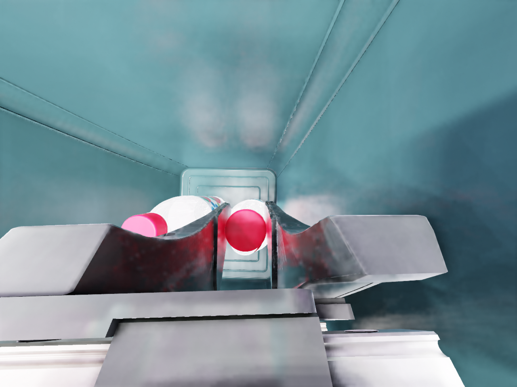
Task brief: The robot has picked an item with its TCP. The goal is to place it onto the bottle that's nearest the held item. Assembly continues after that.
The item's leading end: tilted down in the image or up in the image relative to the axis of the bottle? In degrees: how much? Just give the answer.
5.2 deg down

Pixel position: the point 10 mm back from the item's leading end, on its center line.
[245, 229]

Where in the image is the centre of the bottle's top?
[244, 240]

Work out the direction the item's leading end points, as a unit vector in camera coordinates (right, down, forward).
[0.02, 0.12, 0.99]

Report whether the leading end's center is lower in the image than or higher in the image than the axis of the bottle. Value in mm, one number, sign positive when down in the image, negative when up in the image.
-10.7

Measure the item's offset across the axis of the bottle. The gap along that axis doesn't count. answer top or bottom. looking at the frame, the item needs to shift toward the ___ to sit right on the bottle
bottom

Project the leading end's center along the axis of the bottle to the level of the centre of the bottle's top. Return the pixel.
[247, 227]

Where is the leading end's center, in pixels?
[246, 228]

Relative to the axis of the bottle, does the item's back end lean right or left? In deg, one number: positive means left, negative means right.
0.2

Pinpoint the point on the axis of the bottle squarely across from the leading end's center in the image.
[244, 241]
